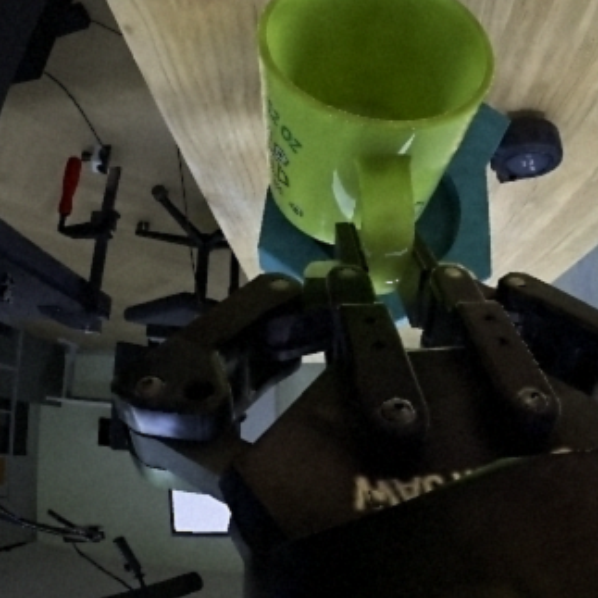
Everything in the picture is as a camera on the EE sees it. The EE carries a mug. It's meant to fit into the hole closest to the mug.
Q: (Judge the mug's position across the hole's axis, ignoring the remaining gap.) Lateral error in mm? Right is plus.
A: -21 mm
